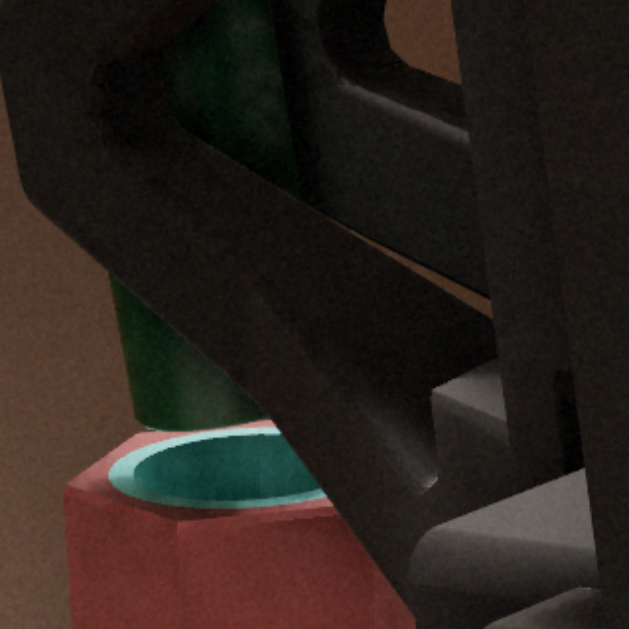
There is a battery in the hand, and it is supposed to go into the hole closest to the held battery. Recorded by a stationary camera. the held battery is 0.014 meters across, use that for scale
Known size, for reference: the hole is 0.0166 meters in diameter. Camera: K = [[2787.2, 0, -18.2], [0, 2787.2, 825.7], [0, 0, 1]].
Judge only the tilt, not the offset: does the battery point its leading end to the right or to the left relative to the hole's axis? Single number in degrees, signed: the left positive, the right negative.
-7
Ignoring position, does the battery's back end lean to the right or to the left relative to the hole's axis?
Left
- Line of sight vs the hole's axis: 73°
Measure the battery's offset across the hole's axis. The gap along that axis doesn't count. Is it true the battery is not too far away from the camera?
Yes
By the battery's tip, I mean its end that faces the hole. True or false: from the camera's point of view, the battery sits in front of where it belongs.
True
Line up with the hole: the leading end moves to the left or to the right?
Right
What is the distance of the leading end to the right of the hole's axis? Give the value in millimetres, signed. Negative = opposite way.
-0.7
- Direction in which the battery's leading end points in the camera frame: [0.20, 0.92, 0.33]
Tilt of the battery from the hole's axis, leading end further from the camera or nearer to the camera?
Nearer
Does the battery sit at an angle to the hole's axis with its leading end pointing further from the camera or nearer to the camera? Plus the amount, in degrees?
3° nearer
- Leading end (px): x=234, y=407
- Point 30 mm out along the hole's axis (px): x=227, y=43
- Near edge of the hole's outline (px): x=248, y=500
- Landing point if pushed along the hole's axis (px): x=237, y=476
